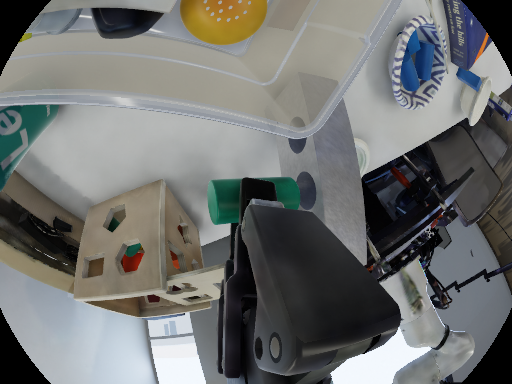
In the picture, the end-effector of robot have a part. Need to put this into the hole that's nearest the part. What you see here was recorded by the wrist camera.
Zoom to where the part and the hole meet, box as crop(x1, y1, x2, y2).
crop(200, 90, 350, 240)
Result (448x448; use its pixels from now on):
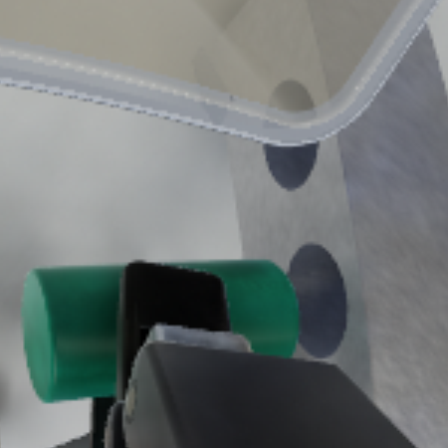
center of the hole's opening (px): [314, 301]
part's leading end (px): [266, 316]
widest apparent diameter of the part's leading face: 114 px
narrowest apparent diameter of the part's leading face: 65 px
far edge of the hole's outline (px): [286, 305]
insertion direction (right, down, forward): [0.95, -0.11, 0.30]
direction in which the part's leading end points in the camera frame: [0.90, -0.07, 0.43]
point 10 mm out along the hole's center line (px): [283, 305]
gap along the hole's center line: 16 mm
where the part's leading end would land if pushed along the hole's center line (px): [319, 309]
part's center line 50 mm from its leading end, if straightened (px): [74, 340]

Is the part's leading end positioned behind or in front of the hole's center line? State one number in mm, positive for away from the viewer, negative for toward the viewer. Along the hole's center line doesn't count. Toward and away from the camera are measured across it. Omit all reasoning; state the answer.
-2

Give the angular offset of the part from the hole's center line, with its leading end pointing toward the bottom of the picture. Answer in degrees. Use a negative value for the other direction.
2

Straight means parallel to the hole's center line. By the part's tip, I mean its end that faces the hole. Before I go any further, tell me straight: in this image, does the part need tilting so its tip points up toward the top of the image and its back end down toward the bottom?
Yes

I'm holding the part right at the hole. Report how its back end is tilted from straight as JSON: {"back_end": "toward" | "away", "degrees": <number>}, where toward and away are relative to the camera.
{"back_end": "toward", "degrees": 8}

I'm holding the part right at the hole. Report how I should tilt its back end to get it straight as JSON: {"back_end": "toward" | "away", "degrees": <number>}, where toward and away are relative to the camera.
{"back_end": "away", "degrees": 8}
